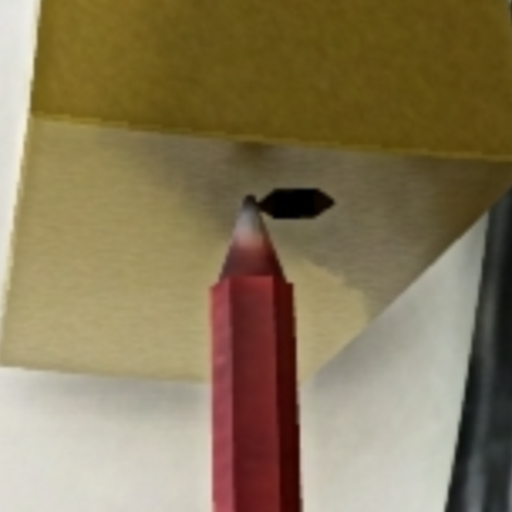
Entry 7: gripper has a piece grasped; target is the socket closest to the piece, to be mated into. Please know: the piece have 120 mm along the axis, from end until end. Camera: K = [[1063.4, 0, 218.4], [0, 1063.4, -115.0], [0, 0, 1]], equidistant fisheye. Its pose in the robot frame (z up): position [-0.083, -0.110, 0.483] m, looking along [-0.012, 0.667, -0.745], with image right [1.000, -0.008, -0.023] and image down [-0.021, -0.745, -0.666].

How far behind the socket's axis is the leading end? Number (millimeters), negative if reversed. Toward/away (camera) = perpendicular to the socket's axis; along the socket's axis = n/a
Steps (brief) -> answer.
Leading end at [249, 193], socket at [295, 204]
Gap along the axis ≈ 1.5 mm
Pushed straight in, it lands at [249, 181]
Its miss has a component of 24.8 px toward the viewer
Scale that way ≈ 3.91 px/mm
Offset = 24.8 / 3.91 = 6.3 mm
Answer: -6.3

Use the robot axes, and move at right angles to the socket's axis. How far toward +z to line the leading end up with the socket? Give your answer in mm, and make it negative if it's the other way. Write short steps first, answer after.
Move to the right ≈ 4.9 mm, along [1.00, 0.00, 0.04]
Move away from the viewer ≈ 6.3 mm, along [0.04, 0.00, -1.00]
z: 4.9 × 0.04 + 6.3 × -1.0 = -6.1 mm
Answer: -6.1

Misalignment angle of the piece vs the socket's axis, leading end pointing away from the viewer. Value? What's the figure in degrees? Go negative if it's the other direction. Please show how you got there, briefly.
If it were straight, the piece would be seen about 65° from end-on
It's seen about 70° from end-on
Its tail end leans 70 - 65 = 5° away from the viewer, so its leading end points toward the viewer
Answer: -5

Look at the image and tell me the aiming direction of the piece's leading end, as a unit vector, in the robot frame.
[0.00, 1.00, 0.10]

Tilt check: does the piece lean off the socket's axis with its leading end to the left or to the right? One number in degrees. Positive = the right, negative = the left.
0

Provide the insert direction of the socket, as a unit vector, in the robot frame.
[0.00, 1.00, 0.00]

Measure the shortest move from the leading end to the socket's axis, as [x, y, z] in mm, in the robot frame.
[5.1, 0.0, -6.2]

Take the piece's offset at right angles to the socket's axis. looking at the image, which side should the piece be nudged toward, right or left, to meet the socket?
right
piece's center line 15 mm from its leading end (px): [253, 333]
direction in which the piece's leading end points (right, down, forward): [-0.01, -0.81, 0.59]
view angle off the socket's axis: 65°
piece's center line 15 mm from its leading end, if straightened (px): [252, 329]
